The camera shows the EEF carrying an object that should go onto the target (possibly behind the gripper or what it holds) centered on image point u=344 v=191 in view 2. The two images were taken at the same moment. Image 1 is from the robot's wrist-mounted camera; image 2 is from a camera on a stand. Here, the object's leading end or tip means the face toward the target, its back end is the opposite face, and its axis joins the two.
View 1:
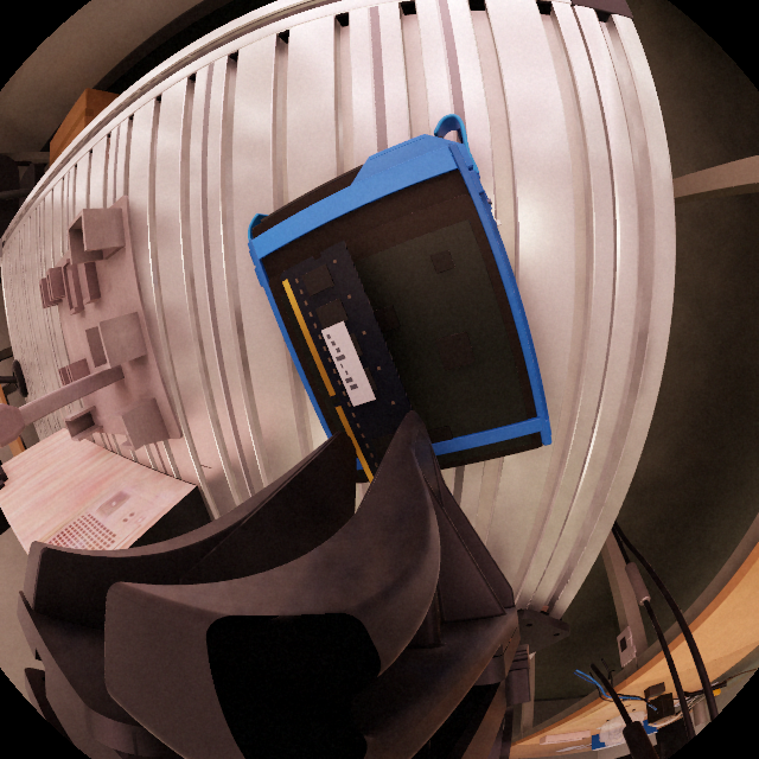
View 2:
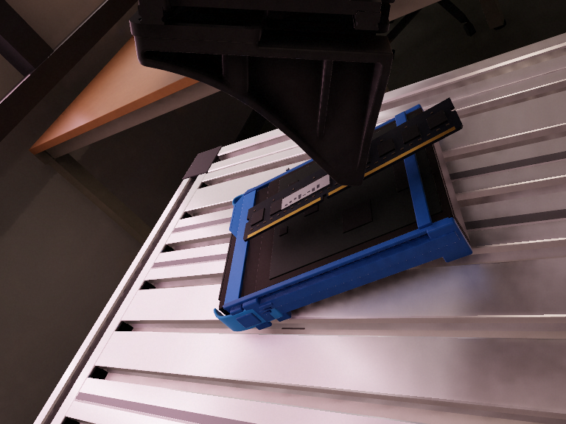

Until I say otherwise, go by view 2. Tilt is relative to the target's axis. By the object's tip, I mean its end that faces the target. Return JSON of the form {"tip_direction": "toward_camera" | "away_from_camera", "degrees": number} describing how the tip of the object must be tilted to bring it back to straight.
{"tip_direction": "away_from_camera", "degrees": 3}
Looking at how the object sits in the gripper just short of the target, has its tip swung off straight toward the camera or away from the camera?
Its tip has swung 3° toward the camera.
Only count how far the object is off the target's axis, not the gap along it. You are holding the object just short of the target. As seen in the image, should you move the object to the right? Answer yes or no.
No
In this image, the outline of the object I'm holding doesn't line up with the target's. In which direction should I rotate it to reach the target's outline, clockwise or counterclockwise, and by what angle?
Clockwise, 2°.
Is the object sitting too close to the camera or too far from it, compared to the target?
Too close
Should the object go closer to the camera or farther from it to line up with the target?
Farther
